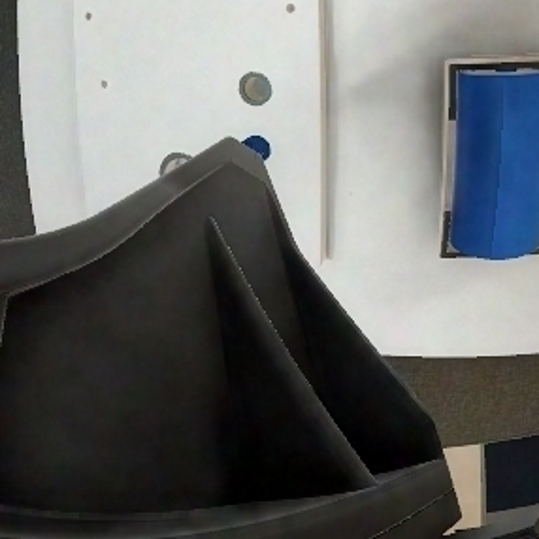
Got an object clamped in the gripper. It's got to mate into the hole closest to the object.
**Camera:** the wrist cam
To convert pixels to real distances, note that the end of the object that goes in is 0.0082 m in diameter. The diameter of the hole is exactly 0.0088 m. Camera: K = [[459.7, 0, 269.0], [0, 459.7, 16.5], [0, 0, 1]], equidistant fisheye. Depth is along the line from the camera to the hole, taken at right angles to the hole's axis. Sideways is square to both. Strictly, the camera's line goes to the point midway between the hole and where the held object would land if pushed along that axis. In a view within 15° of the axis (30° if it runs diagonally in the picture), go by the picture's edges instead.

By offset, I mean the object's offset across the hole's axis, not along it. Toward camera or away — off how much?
5.9 mm toward the camera.
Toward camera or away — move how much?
5.9 mm away from the camera.
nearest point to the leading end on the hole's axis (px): [212, 104]
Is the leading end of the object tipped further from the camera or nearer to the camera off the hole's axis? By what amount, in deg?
Hard to tell from this view: probably between 44.0 degrees nearer and 9.0 degrees further. I'd look again from closer, or from another side.
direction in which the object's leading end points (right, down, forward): [0.32, 0.02, 0.95]
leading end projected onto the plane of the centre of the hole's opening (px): [291, 123]
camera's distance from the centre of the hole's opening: 16.7 cm
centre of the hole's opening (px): [254, 89]
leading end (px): [257, 148]
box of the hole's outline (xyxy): [243, 77, 266, 101]
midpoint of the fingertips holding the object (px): [217, 161]
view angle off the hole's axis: 21.3 degrees
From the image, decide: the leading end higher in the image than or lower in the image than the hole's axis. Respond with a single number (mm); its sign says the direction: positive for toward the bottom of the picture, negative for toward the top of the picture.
17.1
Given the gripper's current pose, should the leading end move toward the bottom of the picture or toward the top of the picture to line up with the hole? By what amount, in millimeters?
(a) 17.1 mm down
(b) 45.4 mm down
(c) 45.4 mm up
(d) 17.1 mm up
d
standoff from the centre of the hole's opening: 36.1 mm
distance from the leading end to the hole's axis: 18.1 mm
